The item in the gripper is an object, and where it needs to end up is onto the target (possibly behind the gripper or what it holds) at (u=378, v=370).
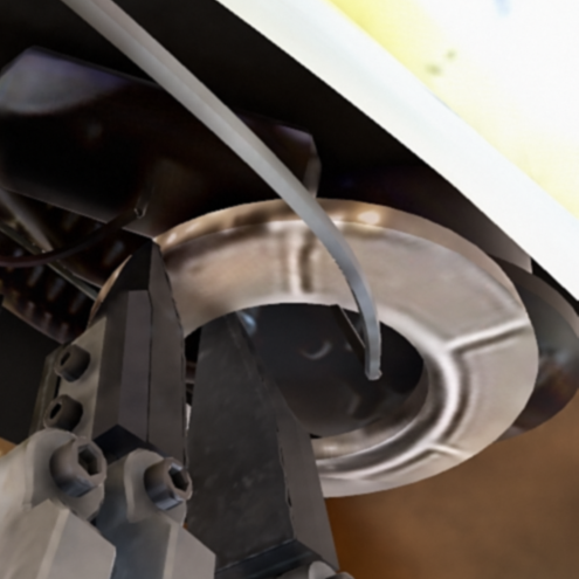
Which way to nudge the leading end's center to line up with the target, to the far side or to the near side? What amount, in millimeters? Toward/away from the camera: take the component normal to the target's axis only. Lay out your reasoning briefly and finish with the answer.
Leading end at [288, 371], target at [378, 370]
Gap along the axis ≈ 12.7 mm
Pushed straight on, it lands at [295, 331]
Its miss has a component of 28.6 px to the near side
Scale that way ≈ 2.22 px/mm
Offset = 28.6 / 2.22 = 12.9 mm
So: 12.9 mm to the far side
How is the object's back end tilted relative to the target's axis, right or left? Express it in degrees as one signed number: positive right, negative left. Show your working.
Leading end at [288, 371]
10 mm back along its center line: [289, 403]
If it were straight, that would be at [282, 405]
The difference has a component of 7.0 px right
At about 4.31 px/mm, that's 7.0 / 4.31 = 1.6 mm
Its back end leans asin(1.6 / 10) = 9° that way, so its leading end points left
So: 9
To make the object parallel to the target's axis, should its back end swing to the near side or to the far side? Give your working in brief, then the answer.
Leading end at [288, 371]
10 mm back along its center line: [289, 403]
If it were straight, that would be at [282, 405]
The difference has a component of 2.2 px to the near side
At about 2.14 px/mm, that's 2.2 / 2.14 = 1.0 mm
Its back end leans asin(1.0 / 10) = 6° that way, so its leading end points to the far side
So: far side
